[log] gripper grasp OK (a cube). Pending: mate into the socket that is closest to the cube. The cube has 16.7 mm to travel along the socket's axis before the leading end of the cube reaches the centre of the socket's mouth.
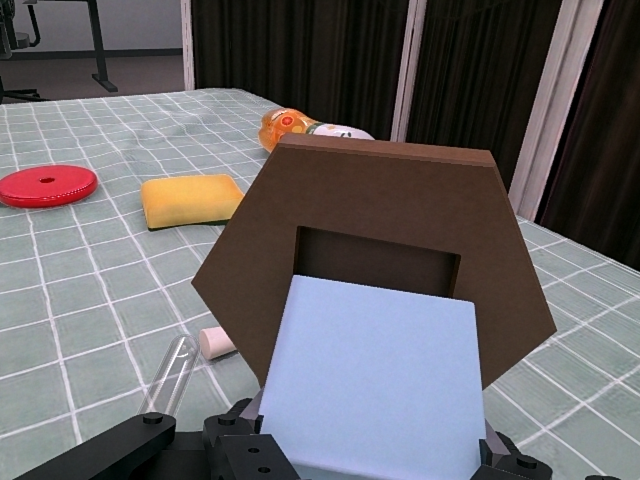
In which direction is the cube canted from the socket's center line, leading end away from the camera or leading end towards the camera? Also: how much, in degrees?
15 degrees towards
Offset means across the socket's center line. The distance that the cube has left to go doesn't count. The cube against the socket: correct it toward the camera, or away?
toward the camera
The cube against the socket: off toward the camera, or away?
away
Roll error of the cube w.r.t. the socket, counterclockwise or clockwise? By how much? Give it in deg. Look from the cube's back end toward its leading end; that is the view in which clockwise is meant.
1 degree counterclockwise
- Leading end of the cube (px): [372, 339]
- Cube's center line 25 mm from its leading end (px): [367, 394]
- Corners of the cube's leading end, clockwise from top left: [283, 272], [477, 292], [445, 395], [294, 375]
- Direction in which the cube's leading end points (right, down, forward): [0.16, -0.68, 0.72]
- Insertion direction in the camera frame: [0.15, -0.47, 0.87]
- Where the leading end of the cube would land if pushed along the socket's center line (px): [374, 315]
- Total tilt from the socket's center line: 15 degrees
